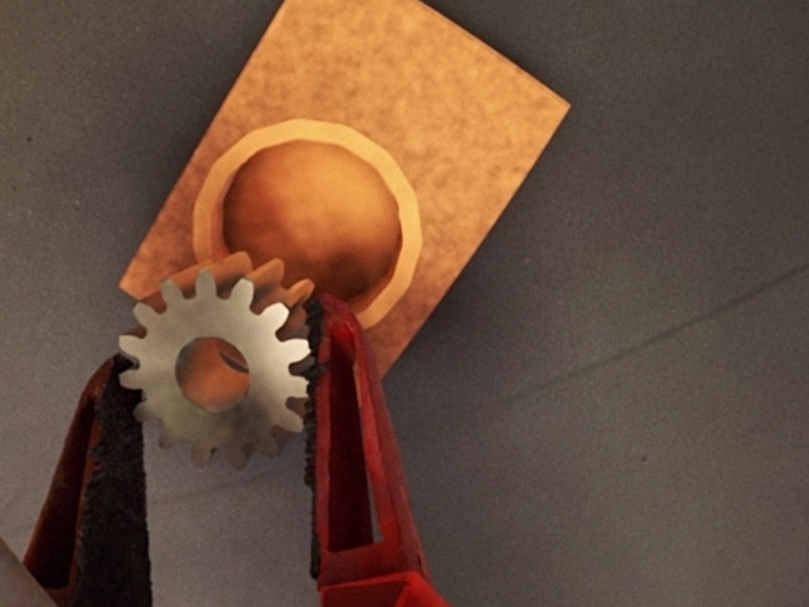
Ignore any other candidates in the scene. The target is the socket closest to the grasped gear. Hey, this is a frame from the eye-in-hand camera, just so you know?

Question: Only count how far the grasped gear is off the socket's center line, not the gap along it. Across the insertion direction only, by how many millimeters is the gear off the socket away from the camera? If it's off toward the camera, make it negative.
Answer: +25 mm
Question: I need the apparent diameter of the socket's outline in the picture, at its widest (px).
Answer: 193 px
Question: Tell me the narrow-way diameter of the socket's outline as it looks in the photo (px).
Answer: 187 px
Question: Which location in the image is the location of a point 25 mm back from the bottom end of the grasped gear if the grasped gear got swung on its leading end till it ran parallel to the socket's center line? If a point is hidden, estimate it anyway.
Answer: x=227, y=387
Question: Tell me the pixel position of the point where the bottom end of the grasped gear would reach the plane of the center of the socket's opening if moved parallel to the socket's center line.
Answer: x=257, y=318
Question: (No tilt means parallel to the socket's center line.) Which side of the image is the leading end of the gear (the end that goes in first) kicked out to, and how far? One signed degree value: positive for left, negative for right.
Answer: -9°
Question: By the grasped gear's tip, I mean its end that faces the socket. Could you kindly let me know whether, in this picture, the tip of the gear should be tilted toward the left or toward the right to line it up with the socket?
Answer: The tip should be tilted toward the left.
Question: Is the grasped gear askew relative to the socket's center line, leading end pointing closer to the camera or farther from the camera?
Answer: farther
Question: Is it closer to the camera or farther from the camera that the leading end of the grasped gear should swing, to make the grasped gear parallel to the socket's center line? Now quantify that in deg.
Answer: closer, 3°
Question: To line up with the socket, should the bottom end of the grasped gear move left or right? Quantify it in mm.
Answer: right, 4 mm
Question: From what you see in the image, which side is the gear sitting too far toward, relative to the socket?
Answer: The left
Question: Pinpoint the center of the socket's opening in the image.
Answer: x=305, y=236
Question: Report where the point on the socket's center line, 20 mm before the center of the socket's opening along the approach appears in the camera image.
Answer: x=298, y=256
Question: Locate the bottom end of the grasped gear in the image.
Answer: x=247, y=342
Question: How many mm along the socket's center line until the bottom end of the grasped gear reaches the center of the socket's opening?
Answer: Hard to tell when looking along the axis: about 5 to 23 mm. A side view would help.
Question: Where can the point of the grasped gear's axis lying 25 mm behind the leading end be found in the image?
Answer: x=212, y=374
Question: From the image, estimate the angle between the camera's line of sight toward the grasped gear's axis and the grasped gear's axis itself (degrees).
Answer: 22°
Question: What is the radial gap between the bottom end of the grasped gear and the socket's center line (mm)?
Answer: 25 mm
